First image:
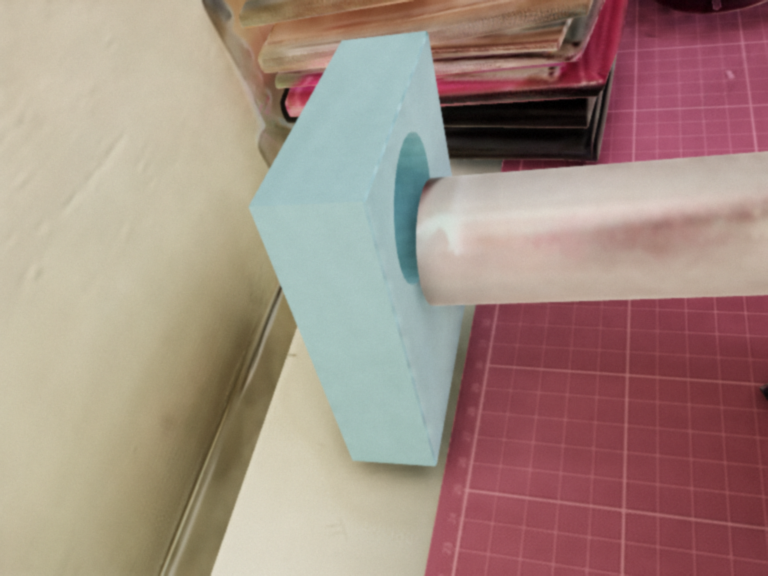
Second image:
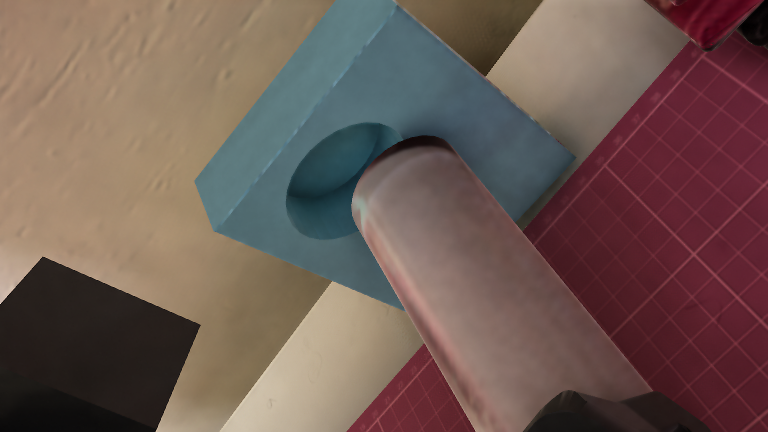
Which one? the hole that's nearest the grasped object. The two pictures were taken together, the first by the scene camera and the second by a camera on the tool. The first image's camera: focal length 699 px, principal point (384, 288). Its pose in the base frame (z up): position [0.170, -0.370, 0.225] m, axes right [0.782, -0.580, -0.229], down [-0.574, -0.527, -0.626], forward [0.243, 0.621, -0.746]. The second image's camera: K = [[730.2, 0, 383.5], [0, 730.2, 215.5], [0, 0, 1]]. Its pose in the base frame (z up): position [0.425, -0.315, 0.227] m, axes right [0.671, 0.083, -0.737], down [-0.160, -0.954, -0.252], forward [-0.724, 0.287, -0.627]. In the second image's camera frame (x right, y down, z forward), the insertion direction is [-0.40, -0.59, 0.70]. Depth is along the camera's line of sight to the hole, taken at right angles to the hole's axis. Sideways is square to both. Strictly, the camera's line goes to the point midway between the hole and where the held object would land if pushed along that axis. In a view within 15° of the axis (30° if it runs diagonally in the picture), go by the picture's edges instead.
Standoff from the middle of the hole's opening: 0.001 m

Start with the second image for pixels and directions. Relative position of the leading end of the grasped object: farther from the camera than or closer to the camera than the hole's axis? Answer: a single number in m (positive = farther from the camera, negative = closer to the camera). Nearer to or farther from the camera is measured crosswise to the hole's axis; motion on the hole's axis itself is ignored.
0.016

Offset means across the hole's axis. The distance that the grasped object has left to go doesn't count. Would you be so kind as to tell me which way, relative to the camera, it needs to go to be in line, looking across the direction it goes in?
Toward the camera
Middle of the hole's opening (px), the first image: (414, 208)

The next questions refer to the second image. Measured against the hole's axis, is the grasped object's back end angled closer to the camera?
Yes

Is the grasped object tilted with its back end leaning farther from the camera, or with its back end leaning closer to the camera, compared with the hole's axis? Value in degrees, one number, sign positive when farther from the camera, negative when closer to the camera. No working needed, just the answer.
-2.2
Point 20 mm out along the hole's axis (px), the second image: (371, 218)
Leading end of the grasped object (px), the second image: (405, 188)
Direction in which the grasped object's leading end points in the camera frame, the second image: [-0.36, -0.58, 0.73]
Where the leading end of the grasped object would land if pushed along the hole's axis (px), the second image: (404, 186)
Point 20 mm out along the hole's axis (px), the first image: (482, 205)
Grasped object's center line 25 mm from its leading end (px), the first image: (511, 236)
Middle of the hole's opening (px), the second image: (348, 183)
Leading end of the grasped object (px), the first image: (433, 241)
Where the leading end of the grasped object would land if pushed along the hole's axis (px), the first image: (430, 241)
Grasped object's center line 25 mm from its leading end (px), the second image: (434, 230)

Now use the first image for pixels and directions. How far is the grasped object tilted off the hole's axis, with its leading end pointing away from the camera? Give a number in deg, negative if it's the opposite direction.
1.8

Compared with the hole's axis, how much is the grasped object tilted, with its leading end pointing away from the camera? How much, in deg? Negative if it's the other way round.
1.8

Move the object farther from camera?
No

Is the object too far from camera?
Yes
